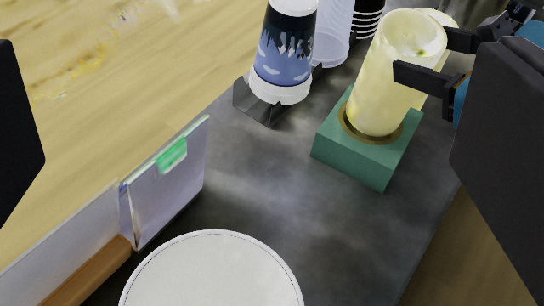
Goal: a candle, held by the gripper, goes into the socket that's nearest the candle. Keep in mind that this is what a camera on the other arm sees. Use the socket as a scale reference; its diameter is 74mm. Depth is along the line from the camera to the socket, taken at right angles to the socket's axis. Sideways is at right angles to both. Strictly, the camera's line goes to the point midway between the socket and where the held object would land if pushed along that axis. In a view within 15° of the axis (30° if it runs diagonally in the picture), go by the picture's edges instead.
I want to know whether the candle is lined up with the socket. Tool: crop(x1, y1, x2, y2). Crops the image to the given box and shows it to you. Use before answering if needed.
crop(300, 0, 520, 220)
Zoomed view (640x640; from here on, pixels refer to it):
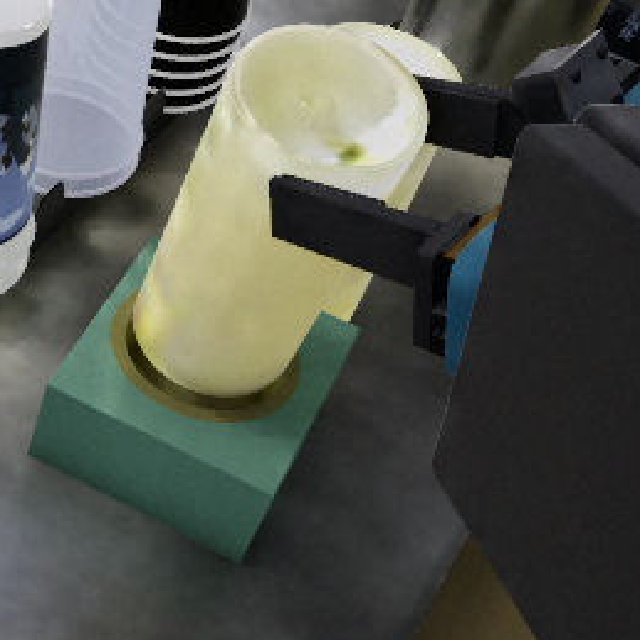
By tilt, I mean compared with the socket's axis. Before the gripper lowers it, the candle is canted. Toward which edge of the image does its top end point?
Right
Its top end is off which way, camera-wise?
Toward the camera.
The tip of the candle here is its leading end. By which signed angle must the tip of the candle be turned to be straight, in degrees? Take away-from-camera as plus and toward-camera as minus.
-7.6°
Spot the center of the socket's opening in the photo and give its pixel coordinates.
(205, 348)
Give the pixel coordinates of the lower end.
(211, 330)
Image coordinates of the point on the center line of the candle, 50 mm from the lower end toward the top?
(246, 261)
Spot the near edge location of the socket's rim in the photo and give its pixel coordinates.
(183, 402)
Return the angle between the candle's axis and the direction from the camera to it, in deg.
39.5°
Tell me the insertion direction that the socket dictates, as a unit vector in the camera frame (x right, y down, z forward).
[-0.11, 0.62, 0.77]
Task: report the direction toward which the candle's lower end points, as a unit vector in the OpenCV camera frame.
[-0.11, 0.51, 0.86]
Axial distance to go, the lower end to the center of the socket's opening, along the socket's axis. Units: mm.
12.6 mm
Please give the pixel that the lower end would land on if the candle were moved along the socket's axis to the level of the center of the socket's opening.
(204, 349)
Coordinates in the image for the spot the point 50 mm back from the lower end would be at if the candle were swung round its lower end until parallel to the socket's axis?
(244, 249)
